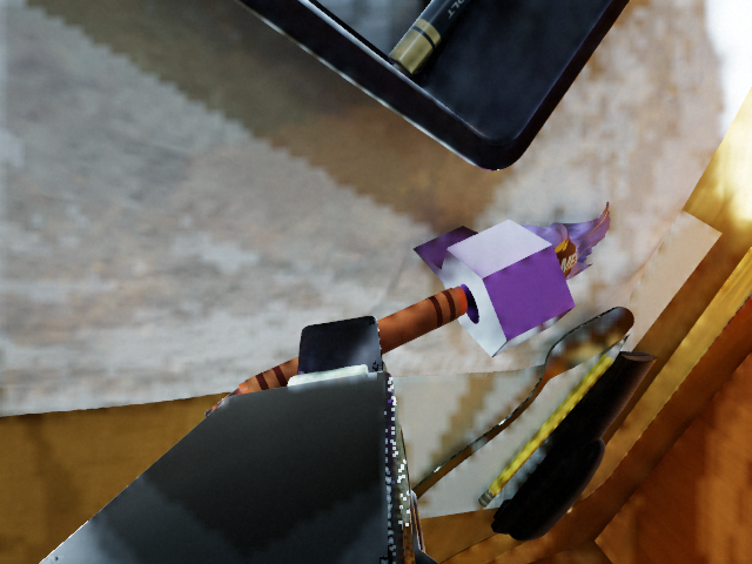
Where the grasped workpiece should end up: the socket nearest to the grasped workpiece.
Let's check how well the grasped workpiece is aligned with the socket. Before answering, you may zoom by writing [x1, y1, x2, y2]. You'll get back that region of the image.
[330, 180, 530, 380]
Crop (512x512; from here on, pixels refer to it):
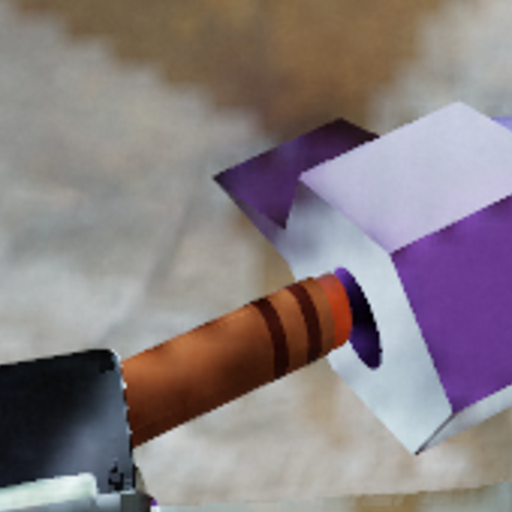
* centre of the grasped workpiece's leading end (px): (337, 307)
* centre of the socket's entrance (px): (356, 318)
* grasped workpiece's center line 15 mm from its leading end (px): (238, 353)
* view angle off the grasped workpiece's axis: 64.0 degrees

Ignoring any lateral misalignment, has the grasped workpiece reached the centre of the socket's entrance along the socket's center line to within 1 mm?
no
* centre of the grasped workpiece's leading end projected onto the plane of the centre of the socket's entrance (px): (375, 288)

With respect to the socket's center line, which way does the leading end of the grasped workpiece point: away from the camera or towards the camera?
away

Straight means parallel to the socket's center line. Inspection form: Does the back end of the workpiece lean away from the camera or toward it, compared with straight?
The back end leans 7.1° toward the camera.

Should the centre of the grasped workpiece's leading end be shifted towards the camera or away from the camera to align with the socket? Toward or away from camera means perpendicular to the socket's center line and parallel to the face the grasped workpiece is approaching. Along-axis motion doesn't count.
away

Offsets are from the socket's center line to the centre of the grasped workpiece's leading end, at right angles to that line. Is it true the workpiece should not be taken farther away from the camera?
No
